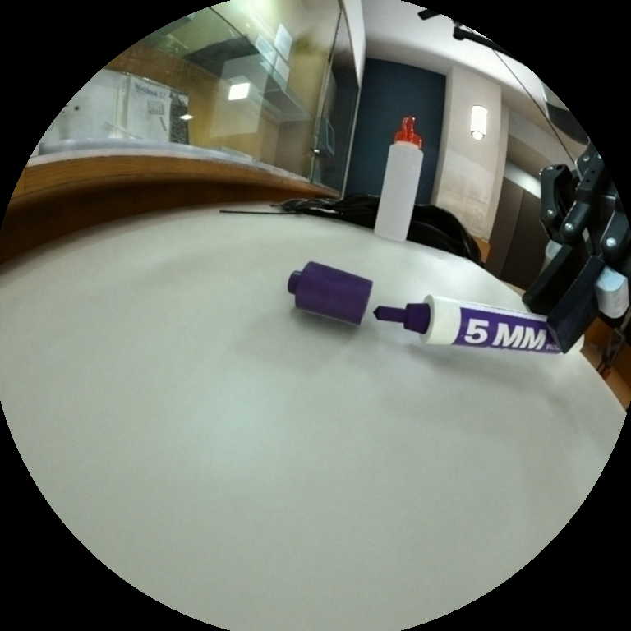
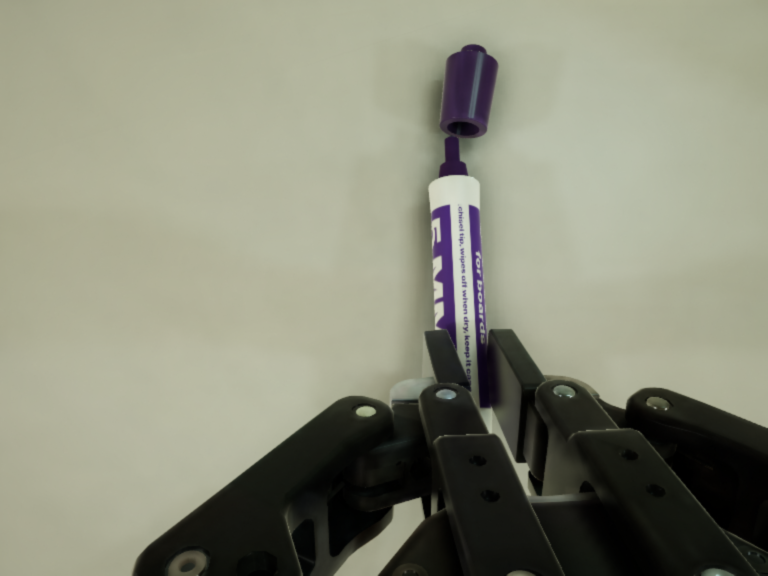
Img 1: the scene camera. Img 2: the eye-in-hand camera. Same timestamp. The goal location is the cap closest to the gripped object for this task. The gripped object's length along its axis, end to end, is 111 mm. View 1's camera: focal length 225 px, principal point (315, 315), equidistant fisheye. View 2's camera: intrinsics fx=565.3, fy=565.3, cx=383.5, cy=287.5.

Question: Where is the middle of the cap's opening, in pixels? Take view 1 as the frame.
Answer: (367, 303)

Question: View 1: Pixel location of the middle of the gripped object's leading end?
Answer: (372, 312)

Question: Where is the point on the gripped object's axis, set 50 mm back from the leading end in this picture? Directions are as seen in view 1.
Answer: (495, 327)

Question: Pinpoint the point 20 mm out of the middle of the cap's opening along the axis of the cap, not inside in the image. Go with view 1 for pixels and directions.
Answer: (420, 320)

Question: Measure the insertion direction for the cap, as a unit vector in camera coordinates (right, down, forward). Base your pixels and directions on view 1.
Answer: [-0.93, -0.30, 0.23]

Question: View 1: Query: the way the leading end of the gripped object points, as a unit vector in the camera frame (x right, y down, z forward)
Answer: [-0.98, -0.12, 0.16]

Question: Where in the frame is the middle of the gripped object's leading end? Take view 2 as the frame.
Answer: (451, 135)

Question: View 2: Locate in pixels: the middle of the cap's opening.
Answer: (463, 128)

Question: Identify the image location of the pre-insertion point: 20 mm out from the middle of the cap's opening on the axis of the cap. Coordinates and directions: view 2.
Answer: (455, 183)

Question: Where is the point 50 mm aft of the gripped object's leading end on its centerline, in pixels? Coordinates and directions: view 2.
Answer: (458, 273)

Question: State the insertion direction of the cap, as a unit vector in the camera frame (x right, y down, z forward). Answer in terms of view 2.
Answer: [0.15, -0.98, 0.14]

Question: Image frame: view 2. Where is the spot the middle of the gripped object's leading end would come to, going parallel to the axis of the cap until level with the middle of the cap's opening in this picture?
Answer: (452, 127)

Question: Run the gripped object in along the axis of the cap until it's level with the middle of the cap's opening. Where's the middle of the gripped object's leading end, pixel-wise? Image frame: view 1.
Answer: (365, 309)

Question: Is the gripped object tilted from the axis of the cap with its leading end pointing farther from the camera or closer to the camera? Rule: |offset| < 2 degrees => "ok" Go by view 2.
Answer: Farther

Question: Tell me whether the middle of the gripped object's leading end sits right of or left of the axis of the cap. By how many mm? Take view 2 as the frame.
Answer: Left, 3.7 mm

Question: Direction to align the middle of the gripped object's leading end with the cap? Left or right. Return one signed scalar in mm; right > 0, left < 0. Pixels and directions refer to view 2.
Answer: 3.7

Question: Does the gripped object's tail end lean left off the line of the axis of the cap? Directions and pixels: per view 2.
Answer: No

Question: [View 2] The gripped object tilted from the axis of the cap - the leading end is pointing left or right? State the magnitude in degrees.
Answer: Left, 9.8 degrees

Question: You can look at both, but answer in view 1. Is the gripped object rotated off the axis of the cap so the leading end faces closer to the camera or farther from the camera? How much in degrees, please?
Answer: Closer, 5.1 degrees

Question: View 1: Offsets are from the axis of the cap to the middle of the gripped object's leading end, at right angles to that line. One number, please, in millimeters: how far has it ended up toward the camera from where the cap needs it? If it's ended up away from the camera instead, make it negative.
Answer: +3.0 mm
